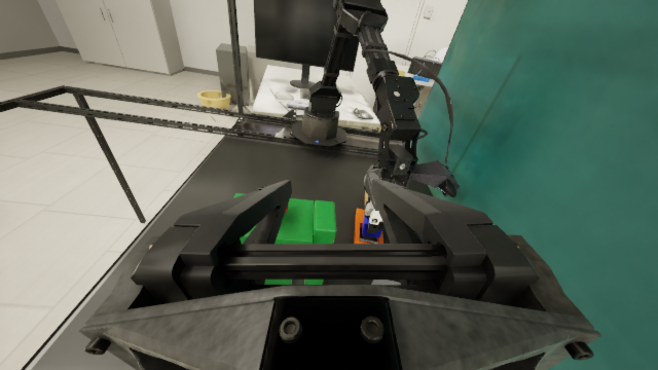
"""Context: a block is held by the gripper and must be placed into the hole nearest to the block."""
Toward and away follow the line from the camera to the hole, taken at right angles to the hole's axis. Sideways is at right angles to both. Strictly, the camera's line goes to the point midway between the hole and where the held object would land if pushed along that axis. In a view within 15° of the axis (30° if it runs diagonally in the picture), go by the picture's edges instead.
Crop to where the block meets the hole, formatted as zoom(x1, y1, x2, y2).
zoom(320, 170, 430, 280)
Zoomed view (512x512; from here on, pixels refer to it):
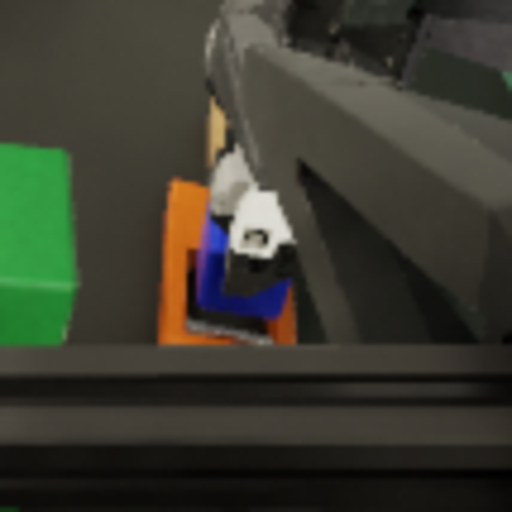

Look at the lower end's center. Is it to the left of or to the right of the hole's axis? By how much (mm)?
Unclear from this view: probably between 1 mm left and 9 mm right. I'd look again from closer, or from another side.

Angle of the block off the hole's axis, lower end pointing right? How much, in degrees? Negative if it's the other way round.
+5

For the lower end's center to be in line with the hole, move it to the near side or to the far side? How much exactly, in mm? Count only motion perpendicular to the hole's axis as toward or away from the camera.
Can't tell exactly from this view: probably between 10 mm to the near side and 4 mm to the far side. A closer look or another angle would help.

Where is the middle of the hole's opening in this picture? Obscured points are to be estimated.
(230, 297)

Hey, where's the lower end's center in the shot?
(237, 285)

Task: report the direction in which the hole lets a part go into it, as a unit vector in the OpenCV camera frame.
[-0.15, 0.78, 0.60]

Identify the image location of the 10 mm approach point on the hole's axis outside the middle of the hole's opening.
(236, 283)

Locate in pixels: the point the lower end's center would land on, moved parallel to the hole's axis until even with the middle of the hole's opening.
(231, 300)
